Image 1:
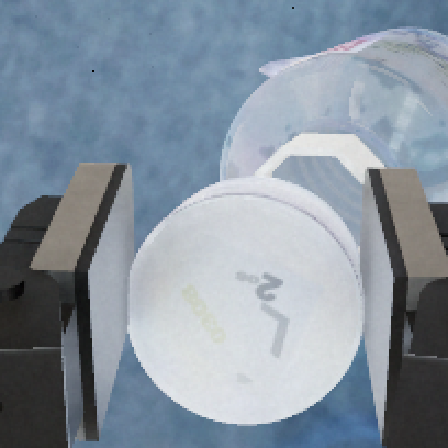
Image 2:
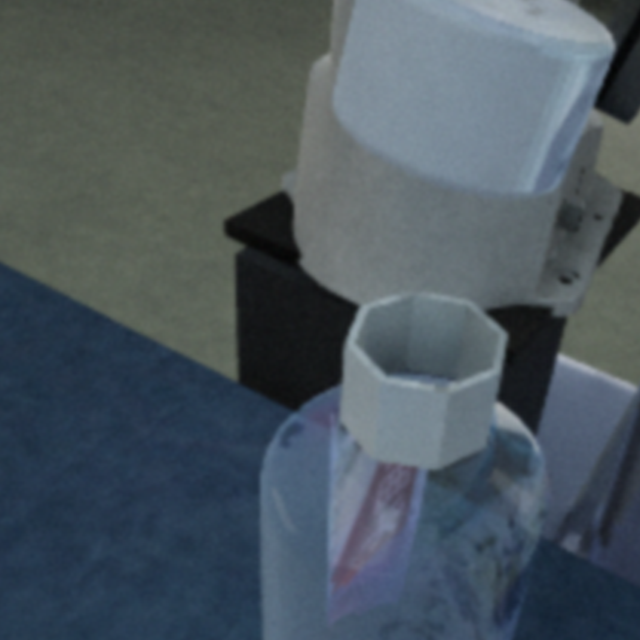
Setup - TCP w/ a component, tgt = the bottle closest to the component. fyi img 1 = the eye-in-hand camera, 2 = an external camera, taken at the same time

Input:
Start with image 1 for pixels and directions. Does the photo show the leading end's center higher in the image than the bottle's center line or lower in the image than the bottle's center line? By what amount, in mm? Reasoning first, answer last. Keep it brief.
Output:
Leading end at (256,281), bottle at (308,216)
Gap along the axis ≈ 36.9 mm
Pushed straight on, it lands at (305,230)
Its miss has a component of 14.3 px down in the image
Scale that way ≈ 5.29 px/mm
Offset = 14.3 / 5.29 = 2.7 mm
So: Lower, 2.7 mm
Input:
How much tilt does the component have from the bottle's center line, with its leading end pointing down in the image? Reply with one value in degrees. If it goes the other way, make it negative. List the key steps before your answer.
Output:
Leading end at (256,281)
20 mm back along its center line: (243,310)
If it were straight, that would be at (221,318)
The difference has a component of 9.3 px up in the image
At about 6.95 px/mm, that's 9.3 / 6.95 = 1.3 mm
Its tail end leans asin(1.3 / 20) = 4° that way, so its leading end points down in the image
So: 4
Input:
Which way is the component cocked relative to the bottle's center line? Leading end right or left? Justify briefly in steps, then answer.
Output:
Leading end at (256,281)
20 mm back along its center line: (243,310)
If it were straight, that would be at (221,318)
The difference has a component of 21.9 px right
At about 7.05 px/mm, that's 21.9 / 7.05 = 3.1 mm
Its tail end leans asin(3.1 / 20) = 9° that way, so its leading end points left
So: Left
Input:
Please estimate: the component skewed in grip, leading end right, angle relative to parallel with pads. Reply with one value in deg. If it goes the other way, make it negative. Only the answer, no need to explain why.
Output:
5
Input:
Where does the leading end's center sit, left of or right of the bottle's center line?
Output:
Left
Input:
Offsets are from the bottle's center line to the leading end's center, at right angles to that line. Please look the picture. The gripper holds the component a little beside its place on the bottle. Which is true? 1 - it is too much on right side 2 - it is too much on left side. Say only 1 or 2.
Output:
2
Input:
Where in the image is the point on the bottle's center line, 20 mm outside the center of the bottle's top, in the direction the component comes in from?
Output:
(284,240)
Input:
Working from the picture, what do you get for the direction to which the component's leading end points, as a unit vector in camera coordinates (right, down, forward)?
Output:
[0.07, -0.06, 1.00]
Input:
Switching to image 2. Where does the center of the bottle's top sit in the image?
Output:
(428,337)
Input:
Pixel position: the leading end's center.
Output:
(449,142)
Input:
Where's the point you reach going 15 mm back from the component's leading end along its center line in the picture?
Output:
(482,39)
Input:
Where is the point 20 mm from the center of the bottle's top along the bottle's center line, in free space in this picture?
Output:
(442,236)
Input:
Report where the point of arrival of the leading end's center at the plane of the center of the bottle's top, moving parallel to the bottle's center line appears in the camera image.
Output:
(421,346)
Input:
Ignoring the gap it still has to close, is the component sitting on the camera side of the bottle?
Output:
Yes
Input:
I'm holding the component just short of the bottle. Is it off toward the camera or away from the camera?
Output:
It's off toward the camera.
